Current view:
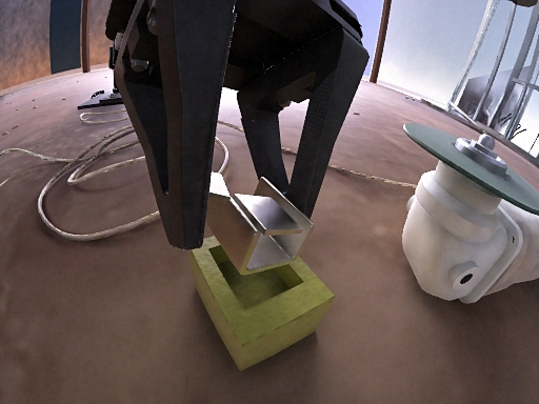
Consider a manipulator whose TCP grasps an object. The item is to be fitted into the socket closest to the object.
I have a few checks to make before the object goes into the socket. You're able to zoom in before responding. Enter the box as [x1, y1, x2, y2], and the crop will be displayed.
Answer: [140, 170, 310, 340]
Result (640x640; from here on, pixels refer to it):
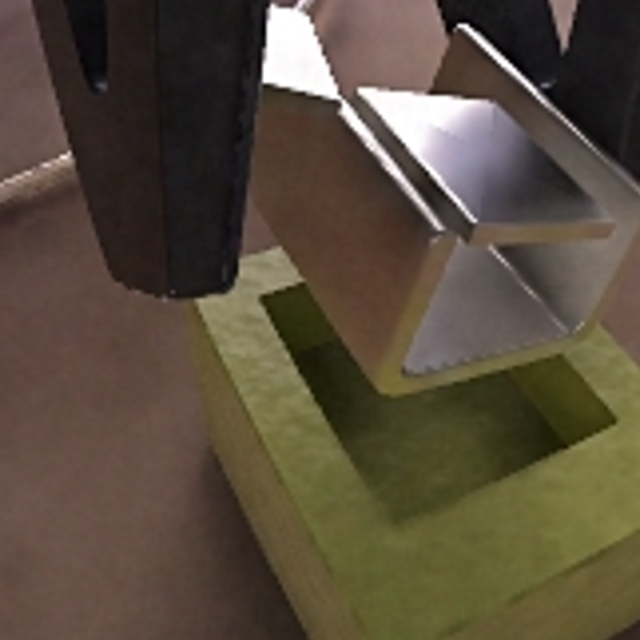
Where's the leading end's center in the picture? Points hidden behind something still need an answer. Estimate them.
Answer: [395, 259]
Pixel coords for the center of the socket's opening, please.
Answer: [430, 359]
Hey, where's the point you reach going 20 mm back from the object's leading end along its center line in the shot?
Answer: [465, 86]
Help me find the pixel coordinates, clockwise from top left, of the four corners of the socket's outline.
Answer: [256, 296], [460, 231], [620, 421], [391, 527]
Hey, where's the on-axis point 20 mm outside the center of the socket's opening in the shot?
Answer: [445, 222]
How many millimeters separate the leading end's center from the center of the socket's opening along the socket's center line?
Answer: 14 mm
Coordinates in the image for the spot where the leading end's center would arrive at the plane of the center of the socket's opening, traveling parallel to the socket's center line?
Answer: [390, 350]
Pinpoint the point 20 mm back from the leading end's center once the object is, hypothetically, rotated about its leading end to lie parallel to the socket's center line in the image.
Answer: [407, 89]
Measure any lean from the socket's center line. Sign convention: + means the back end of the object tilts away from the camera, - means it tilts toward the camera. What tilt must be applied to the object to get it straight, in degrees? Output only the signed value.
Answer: -7.1
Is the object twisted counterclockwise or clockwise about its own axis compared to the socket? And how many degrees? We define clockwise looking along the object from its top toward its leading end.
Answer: Counterclockwise, 2.9°
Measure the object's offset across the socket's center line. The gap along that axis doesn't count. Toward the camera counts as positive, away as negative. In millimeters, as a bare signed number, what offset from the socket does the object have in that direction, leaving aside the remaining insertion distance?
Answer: -1
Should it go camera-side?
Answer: Yes.
